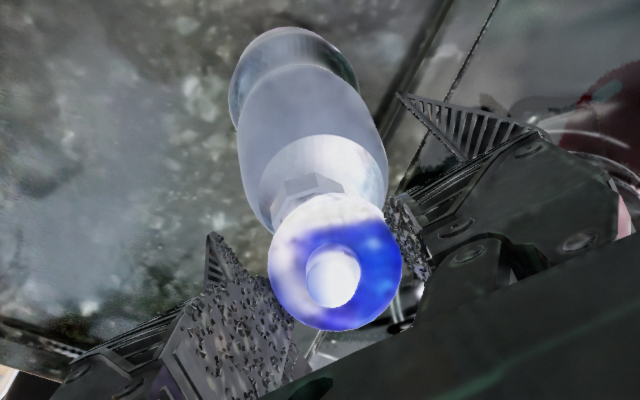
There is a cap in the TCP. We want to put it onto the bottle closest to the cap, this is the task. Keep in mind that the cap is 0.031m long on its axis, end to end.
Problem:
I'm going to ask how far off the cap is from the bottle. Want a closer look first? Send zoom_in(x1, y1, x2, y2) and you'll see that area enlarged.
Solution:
zoom_in(150, 20, 530, 400)
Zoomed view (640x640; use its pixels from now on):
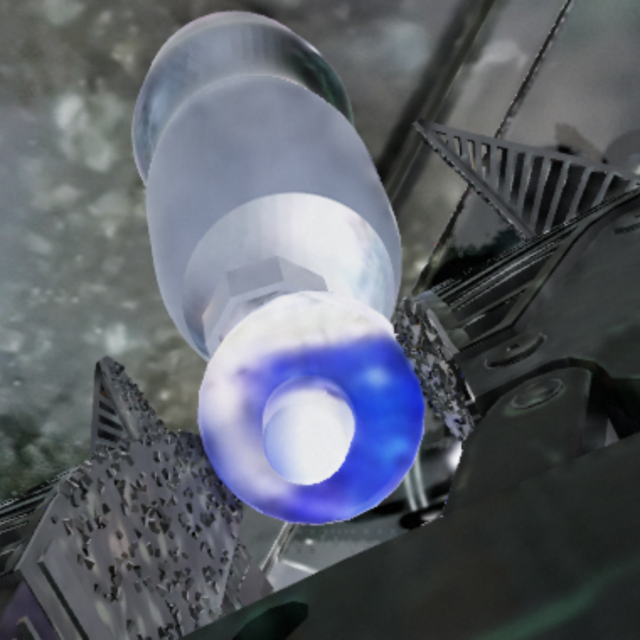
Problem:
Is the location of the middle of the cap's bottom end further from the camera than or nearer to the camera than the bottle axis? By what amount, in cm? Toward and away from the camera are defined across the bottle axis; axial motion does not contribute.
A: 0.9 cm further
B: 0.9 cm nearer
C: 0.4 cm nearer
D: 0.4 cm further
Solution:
B
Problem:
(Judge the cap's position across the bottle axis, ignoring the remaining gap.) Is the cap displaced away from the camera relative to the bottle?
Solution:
No
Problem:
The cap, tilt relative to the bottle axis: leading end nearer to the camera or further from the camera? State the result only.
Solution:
further
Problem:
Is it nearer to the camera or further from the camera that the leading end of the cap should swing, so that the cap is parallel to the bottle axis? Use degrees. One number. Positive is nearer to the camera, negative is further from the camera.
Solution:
18.0
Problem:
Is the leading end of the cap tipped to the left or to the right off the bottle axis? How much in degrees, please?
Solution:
right, 5.3°
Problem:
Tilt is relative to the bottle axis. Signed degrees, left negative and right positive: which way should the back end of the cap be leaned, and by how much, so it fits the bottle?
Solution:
+5.3°
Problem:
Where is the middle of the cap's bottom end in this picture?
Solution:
[314, 394]
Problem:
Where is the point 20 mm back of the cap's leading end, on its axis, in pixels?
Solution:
[308, 424]
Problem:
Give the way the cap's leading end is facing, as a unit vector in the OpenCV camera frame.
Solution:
[0.06, -0.11, 0.99]
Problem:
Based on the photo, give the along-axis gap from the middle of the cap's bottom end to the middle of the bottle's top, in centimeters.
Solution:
3.8 cm
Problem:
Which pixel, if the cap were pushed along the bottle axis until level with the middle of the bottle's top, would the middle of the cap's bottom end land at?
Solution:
[286, 293]
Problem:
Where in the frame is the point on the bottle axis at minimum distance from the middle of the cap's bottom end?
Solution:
[303, 456]
